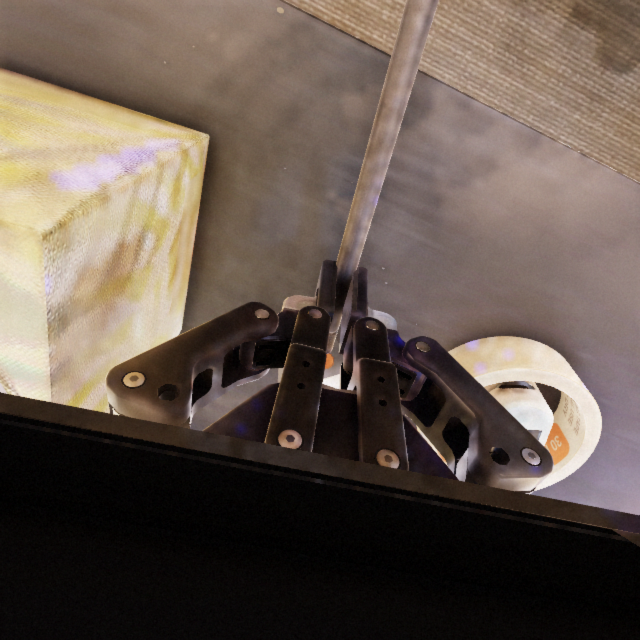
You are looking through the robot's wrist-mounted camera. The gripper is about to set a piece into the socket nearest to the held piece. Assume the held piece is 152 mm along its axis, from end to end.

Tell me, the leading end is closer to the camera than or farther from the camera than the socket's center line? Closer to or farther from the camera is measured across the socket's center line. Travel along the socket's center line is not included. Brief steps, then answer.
Leading end at (322, 348), socket at (319, 359)
Gap along the axis ≈ 2.7 mm
Pushed straight in, it lands at (322, 352)
Its miss has a component of 7.1 px farther from the camera
Scale that way ≈ 1.48 px/mm
Offset = 7.1 / 1.48 = 4.8 mm
So: Farther

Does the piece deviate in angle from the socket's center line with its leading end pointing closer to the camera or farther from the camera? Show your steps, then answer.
If it were straight, the piece would be seen about 44° from end-on
It's seen about 47° from end-on
Its tail end leans 47 - 44 = 3° farther from the camera, so its leading end points closer to the camera
So: Closer

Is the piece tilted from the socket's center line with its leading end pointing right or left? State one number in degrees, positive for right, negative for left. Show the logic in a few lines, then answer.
Leading end at (322, 348)
50 mm back along its center line: (346, 266)
If it were straight, that would be at (335, 267)
The difference has a component of 10.9 px right
At about 2.36 px/mm, that's 10.9 / 2.36 = 4.6 mm
Its tail end leans asin(4.6 / 50) = 5° that way, so its leading end points left
So: -5
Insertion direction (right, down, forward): [-0.10, 0.73, 0.68]
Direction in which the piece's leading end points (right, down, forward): [-0.20, 0.74, 0.64]
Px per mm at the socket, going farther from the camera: 1.5
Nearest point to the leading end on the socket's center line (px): (320, 355)
